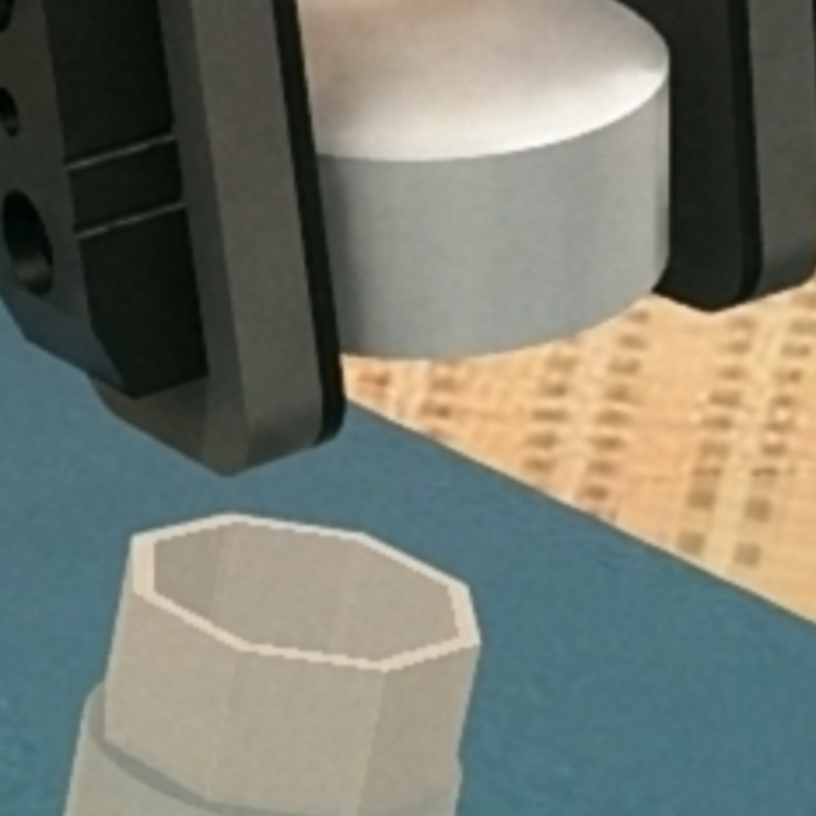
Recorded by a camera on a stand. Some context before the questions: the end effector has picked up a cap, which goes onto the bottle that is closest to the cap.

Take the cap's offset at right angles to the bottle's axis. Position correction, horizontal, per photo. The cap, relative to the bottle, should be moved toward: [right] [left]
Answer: Left
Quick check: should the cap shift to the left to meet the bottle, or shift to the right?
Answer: It should shift to the left.
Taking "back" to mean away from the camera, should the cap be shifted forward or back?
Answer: back
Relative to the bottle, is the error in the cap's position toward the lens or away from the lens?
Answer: Toward the lens
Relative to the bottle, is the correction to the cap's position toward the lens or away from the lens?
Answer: Away from the lens
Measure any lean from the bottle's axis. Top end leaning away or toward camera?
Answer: toward
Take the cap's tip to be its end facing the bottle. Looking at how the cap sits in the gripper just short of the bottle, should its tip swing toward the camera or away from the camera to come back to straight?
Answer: Its tip should swing 10° toward the camera.
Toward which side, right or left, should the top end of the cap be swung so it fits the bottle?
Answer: right
